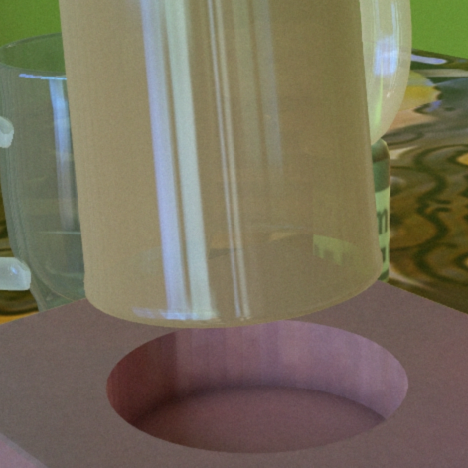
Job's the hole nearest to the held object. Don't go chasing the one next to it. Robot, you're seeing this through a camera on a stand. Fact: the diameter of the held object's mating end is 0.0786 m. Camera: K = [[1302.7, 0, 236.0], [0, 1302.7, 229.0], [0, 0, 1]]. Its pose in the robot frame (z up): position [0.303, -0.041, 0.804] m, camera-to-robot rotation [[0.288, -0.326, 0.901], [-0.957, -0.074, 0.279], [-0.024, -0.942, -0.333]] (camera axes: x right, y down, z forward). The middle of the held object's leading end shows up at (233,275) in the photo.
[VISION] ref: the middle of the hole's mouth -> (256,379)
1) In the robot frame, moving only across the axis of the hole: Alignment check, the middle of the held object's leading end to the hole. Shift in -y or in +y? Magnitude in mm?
6.4 mm -y

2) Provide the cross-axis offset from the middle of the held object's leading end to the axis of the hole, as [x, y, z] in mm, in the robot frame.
[-1.9, -6.4, 0.0]

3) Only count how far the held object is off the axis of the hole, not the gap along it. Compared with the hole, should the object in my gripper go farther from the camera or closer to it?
It should go closer to the camera.

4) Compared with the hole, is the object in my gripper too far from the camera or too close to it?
It's too far from the camera.

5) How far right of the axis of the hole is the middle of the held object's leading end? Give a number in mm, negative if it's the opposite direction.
-5.6

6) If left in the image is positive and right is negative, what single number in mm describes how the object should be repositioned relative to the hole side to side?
-5.6 mm

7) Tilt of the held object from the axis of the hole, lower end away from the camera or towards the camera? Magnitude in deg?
3 degrees towards

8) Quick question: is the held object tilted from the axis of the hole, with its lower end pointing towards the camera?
yes

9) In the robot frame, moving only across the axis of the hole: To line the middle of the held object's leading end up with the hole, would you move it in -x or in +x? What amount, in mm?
1.9 mm -x

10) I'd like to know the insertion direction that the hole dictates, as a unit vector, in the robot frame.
[0.00, 0.00, -1.00]

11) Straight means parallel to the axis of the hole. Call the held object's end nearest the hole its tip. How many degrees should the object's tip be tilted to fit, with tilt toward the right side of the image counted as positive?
-4°

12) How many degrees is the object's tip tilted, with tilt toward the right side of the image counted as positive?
4°
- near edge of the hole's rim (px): (259,453)
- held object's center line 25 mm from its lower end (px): (225,184)
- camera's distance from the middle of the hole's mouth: 35.4 cm
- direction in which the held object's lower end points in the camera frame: [0.09, 0.95, 0.29]
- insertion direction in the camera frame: [0.02, 0.94, 0.33]
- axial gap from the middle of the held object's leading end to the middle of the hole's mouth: 28.8 mm
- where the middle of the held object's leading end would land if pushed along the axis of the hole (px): (236,373)
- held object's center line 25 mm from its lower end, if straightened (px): (231,185)
